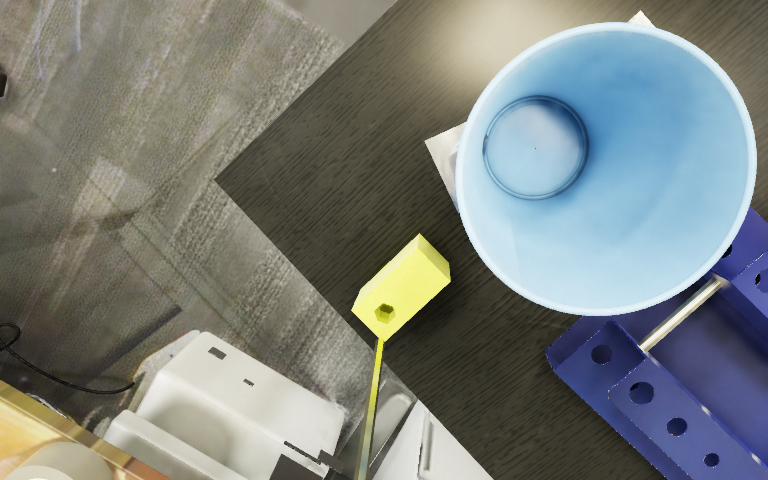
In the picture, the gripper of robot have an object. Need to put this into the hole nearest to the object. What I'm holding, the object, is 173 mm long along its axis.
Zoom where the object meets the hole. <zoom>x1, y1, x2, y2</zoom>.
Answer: <zoom>330, 280, 430, 380</zoom>
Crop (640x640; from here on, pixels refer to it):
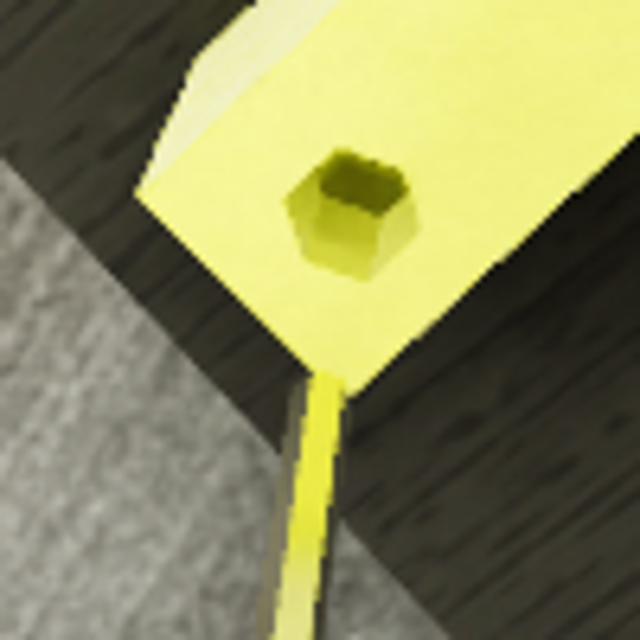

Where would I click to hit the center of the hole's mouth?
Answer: [352, 215]

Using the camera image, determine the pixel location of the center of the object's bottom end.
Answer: [323, 391]

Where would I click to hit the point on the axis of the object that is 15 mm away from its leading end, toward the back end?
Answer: [302, 495]

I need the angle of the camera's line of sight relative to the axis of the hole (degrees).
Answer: 19

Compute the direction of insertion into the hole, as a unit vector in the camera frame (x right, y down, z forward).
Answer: [0.08, -0.19, 0.98]

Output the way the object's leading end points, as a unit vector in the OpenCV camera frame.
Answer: [0.09, -0.33, 0.94]

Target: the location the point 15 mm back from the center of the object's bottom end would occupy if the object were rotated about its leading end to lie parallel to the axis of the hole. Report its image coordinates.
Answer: [304, 466]

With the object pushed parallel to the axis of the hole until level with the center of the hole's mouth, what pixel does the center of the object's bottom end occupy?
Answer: [341, 320]

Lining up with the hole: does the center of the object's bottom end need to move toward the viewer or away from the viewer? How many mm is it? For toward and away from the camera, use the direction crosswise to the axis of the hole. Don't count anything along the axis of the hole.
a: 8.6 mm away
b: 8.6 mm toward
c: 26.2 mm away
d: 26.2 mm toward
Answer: b

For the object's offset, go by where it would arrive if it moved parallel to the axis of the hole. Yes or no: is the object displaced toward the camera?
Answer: No

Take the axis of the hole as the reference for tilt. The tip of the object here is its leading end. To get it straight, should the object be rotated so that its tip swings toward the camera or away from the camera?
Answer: Away from the camera
